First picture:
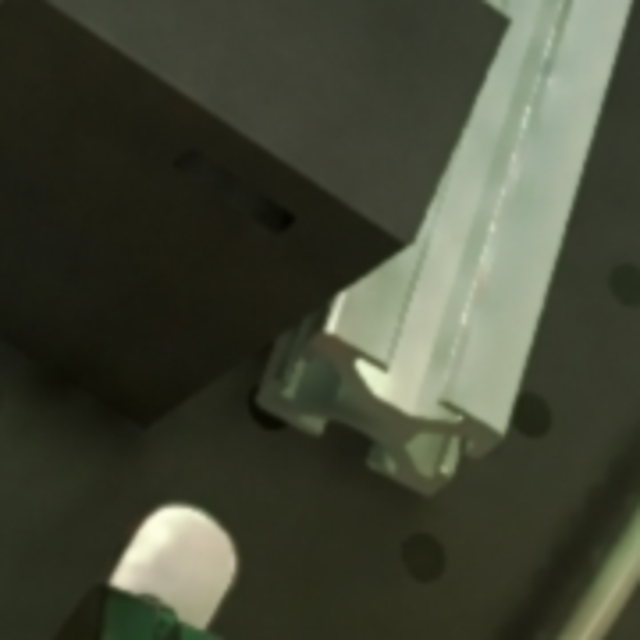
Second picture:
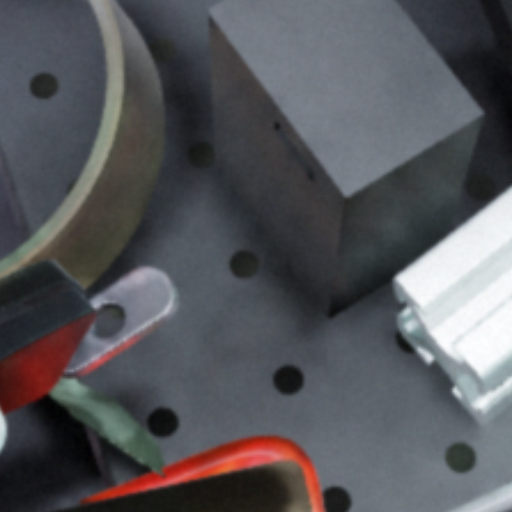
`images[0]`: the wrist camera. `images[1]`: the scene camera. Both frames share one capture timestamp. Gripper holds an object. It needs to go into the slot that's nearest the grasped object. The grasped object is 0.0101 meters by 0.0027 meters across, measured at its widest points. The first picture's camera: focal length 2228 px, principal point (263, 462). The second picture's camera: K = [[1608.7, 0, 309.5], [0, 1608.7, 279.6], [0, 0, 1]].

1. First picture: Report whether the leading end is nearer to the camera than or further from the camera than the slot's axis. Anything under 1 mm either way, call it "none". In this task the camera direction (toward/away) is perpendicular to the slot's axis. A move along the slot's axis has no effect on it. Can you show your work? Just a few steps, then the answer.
The first picture: leading end at (206, 515), slot at (235, 191)
The second picture: leading end at (171, 282), slot at (293, 151)
Let g be the gap along the axis, d the offset away from the first picture's camera, and s the offset to the right in the first picture
s ≈ 9.8 mm
In the first picture it looks 25.4 mm out along the axis: 0.84 g + 0.54 d - 0.02 s = 25.4
In the second picture it looks 8.0 mm across the axis (down is positive): 0.59 d + 0.81 s = 8.0
Solving: g = 30.4 mm, d = 0.1 mm
Answer: none

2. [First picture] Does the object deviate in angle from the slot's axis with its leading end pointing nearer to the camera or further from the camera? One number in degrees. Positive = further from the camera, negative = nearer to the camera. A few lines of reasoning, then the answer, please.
Leading end at (206, 515)
10 mm back along its center line: (148, 616)
If it were straight, that would be at (160, 615)
The difference has a component of 7.2 px further from the camera
At about 4.54 px/mm, that's 7.2 / 4.54 = 1.6 mm
Its tail end leans asin(1.6 / 10) = 9° that way, so its leading end points nearer to the camera
Answer: -9

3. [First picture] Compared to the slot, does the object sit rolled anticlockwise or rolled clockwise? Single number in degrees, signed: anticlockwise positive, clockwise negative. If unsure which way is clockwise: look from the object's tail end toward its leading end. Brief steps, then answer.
Across its leading end, its midline runs from (166, 490) to (245, 539)
Matched to the slot, that would run from (168, 489) to (243, 540)
So it's rolled about 5° anticlockwise
Answer: 5

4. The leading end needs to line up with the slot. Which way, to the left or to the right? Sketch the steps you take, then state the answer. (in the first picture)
Leading end at (206, 515), slot at (235, 191)
Gap along the axis ≈ 30.3 mm
Pushed straight in, it lands at (332, 238)
Its miss has a component of 108.4 px to the right
Scale that way ≈ 11.07 px/mm
Offset = 108.4 / 11.07 = 9.8 mm
Answer: Left

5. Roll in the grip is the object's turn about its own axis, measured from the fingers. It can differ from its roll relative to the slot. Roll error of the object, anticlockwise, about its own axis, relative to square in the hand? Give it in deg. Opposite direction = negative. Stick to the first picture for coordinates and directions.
8

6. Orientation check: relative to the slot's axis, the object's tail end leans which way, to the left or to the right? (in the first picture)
Left
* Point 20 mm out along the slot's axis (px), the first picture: (148, 367)
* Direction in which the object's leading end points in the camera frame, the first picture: [0.47, -0.83, 0.30]
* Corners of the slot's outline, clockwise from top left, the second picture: (274, 119), (314, 172), (313, 183), (274, 130)
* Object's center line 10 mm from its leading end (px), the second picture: (118, 315)
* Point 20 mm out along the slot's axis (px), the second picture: (193, 211)
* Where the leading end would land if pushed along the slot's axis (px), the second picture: (326, 188)
